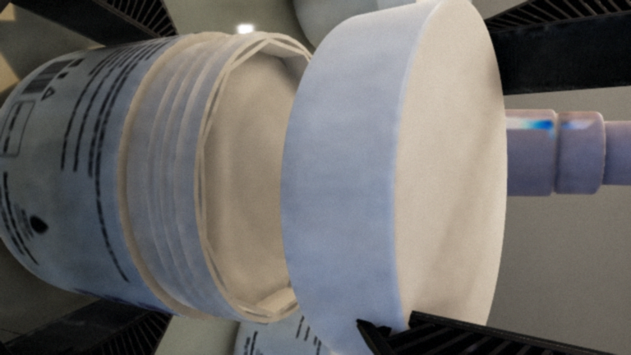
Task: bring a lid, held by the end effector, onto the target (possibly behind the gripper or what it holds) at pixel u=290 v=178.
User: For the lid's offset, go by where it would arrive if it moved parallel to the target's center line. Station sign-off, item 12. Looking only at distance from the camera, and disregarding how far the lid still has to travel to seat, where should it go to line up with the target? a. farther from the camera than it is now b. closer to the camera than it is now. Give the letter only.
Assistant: b
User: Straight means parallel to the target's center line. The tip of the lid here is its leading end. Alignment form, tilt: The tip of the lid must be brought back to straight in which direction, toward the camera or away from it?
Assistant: The tip must be brought back 8° toward the camera.
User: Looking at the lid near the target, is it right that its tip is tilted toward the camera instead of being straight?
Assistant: No
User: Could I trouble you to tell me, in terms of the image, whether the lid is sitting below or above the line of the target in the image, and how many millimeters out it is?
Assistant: Below, 1 mm
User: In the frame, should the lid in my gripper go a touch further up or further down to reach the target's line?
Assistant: up
